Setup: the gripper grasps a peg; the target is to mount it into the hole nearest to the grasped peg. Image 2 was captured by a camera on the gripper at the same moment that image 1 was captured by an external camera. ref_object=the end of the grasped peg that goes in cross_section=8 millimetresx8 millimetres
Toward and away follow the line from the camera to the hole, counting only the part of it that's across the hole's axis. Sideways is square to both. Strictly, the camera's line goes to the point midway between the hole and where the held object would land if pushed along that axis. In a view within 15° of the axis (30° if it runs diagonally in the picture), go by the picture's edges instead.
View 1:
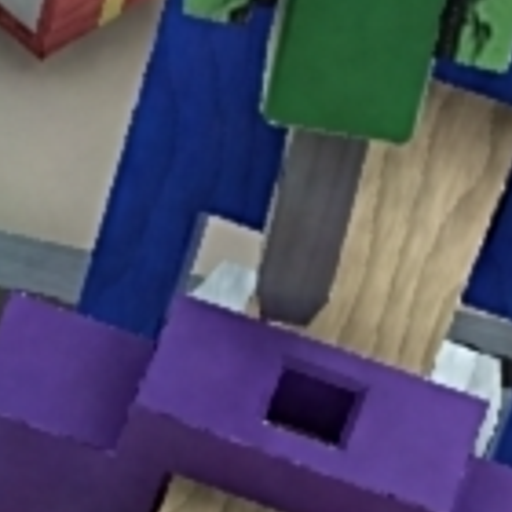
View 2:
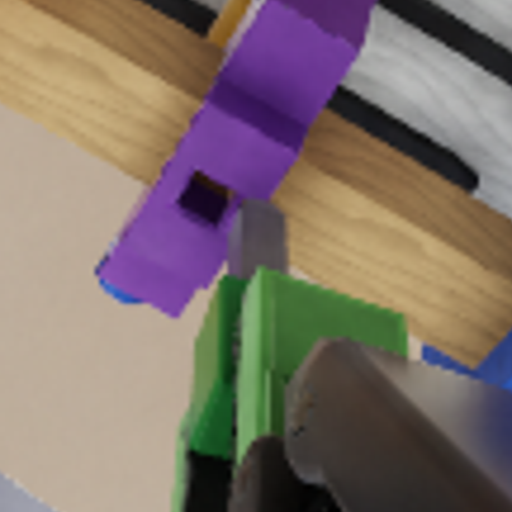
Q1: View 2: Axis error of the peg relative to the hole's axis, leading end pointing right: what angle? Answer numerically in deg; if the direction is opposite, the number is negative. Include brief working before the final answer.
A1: Leading end at [256, 211]
10 mm back along its center line: [256, 246]
If it were straight, that would be at [244, 245]
The difference has a component of 11.9 px right
At about 6.13 px/mm, that's 11.9 / 6.13 = 1.9 mm
Its tail end leans asin(1.9 / 10) = 11° that way, so its leading end points left
=> -11

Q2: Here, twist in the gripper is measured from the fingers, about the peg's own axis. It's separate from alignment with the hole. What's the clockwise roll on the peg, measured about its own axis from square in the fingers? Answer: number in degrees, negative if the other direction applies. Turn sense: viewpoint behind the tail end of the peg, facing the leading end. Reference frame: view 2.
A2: -5

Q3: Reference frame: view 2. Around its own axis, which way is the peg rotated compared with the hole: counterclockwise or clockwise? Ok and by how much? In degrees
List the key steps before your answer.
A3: Across its leading end, its midline runs from [240, 206] to [273, 215]
Matched to the hole, that would run from [241, 204] to [272, 217]
So it's rolled about 11° counterclockwise
=> counterclockwise, 11°

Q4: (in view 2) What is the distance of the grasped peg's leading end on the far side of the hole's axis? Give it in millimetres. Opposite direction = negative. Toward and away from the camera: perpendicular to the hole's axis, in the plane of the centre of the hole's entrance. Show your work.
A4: View 2: leading end at [256, 211], hole at [205, 201]
View 1: leading end at [285, 311], hole at [311, 401]
Let g be the gap along the axis, d the offset away from view 2's camera, and s the offset to the right in view 2
s ≈ 8.8 mm
In view 2 it looks -1.8 mm out along the axis: 0.6 g + 0.8 d - 0.03 s = -1.8
In view 1 it looks -6.0 mm across the axis (right is positive): 0.99 d - 0.16 s = -6.0
Solving: g = 3.6 mm, d = -4.6 mm
=> -4.6
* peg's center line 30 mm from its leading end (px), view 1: [341, 83]
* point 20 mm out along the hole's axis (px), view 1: [356, 279]
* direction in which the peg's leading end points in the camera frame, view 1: [-0.05, 0.72, 0.69]
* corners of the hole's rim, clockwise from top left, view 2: [193, 169], [241, 196], [217, 232], [170, 206]
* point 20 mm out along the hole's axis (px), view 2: [176, 270]
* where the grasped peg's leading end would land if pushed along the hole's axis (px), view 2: [260, 199]
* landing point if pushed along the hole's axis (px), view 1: [277, 333]

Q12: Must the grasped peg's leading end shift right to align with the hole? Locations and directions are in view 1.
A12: yes

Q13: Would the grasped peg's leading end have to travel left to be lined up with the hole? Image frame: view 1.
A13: no
